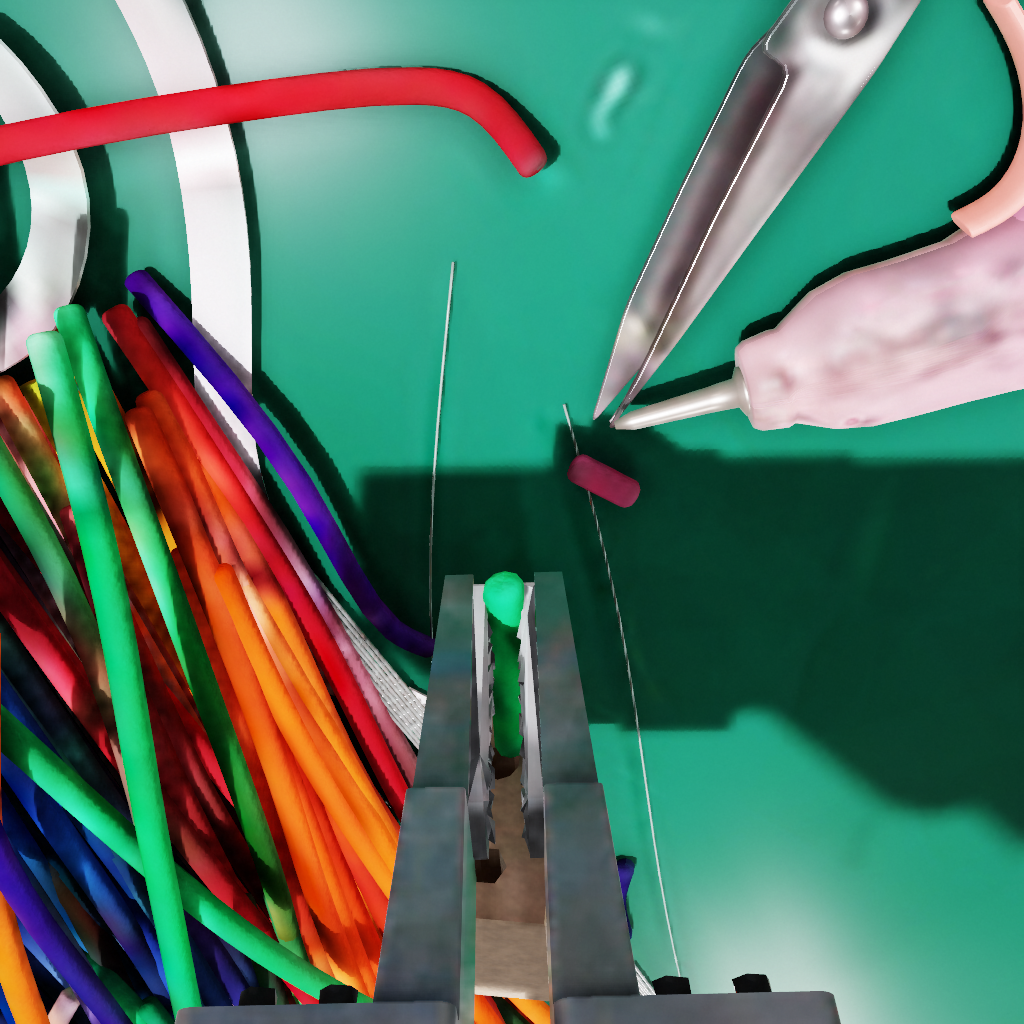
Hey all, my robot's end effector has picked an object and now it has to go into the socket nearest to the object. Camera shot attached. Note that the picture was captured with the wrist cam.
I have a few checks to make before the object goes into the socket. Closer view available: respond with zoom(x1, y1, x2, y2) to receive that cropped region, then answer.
zoom(420, 630, 630, 840)
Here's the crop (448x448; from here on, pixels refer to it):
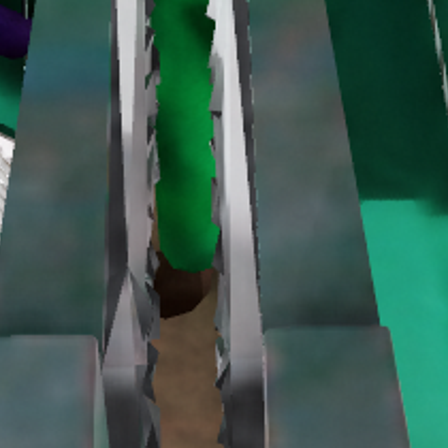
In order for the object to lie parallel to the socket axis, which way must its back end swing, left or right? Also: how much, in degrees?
0.9° left
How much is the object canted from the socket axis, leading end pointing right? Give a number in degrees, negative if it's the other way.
-0.9
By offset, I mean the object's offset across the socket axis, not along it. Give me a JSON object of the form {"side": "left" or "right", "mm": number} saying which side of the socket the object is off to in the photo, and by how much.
{"side": "right", "mm": 2.5}
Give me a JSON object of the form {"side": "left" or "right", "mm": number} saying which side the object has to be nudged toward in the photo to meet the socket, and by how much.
{"side": "left", "mm": 2.5}
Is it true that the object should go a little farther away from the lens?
No
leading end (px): (197, 249)
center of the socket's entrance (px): (170, 281)
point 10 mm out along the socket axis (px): (164, 214)
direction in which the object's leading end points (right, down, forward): [0.03, 0.73, 0.68]
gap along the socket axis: 1.1 mm
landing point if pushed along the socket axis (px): (197, 256)
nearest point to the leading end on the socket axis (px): (170, 274)
